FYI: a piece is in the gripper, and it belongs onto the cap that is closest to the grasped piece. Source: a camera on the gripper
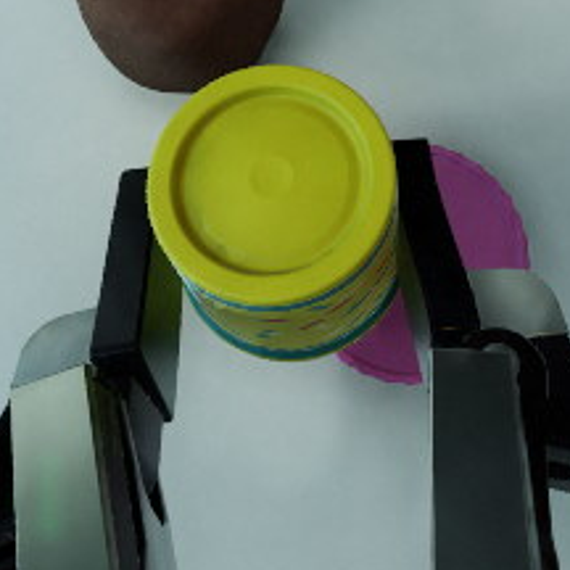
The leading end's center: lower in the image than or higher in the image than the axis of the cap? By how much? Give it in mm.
4.0 mm higher

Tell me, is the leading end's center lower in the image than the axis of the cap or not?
no

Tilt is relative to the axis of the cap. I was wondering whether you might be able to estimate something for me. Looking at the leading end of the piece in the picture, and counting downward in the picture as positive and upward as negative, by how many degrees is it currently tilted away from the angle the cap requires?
+14°

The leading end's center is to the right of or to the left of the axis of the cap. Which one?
left

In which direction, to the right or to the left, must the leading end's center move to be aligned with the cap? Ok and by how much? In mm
26.8 mm right

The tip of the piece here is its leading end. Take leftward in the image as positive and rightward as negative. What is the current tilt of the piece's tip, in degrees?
-7°

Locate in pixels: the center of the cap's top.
(412, 260)

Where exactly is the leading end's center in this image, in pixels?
(294, 243)

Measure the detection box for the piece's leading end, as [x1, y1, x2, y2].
[181, 138, 406, 361]

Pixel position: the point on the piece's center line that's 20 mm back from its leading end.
(286, 219)

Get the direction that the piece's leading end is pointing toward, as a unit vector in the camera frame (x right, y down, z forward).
[0.05, 0.40, 0.91]

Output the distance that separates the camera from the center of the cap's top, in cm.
16.5 cm

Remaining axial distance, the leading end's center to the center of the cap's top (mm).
Hard to tell when looking along the axis: about 0 to 18 mm. A look from the side would settle it.

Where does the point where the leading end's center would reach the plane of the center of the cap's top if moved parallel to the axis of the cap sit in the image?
(292, 241)
